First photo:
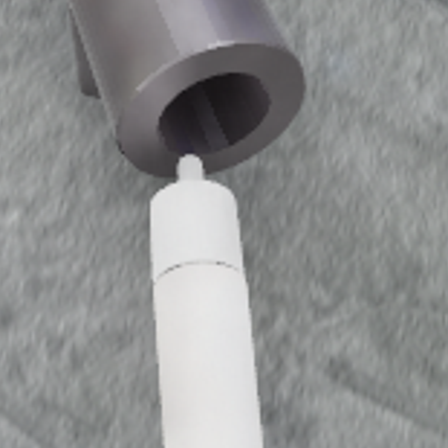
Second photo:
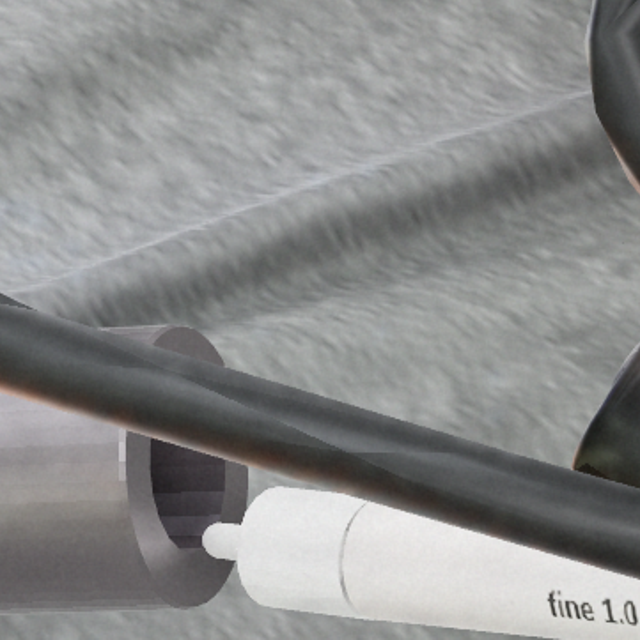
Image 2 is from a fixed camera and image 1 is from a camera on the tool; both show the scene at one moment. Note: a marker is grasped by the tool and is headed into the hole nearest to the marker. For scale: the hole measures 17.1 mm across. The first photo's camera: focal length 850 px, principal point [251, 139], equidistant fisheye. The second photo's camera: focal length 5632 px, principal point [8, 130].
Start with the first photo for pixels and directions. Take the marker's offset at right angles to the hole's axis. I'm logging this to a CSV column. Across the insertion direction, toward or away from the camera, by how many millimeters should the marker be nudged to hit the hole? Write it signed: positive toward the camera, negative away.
5
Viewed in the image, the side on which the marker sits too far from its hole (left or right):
Left
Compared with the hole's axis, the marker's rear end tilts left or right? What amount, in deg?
Left, 14°
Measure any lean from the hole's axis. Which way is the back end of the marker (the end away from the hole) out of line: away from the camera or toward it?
Toward it
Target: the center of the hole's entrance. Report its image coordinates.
[214, 116]
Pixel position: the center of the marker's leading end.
[189, 157]
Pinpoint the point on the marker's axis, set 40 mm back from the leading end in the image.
[211, 419]
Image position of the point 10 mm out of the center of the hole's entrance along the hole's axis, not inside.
[239, 170]
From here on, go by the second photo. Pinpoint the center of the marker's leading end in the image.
[206, 538]
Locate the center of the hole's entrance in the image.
[188, 466]
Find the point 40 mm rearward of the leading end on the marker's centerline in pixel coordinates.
[532, 577]
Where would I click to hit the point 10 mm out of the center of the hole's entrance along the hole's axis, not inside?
[279, 462]
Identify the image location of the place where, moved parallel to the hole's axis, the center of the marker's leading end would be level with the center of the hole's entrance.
[191, 539]
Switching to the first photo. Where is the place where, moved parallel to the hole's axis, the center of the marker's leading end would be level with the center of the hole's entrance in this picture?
[185, 148]
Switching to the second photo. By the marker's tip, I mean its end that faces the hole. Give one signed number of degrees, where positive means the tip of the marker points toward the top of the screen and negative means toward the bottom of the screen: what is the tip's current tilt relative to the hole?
7
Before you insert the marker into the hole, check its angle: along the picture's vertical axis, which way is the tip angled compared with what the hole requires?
Up
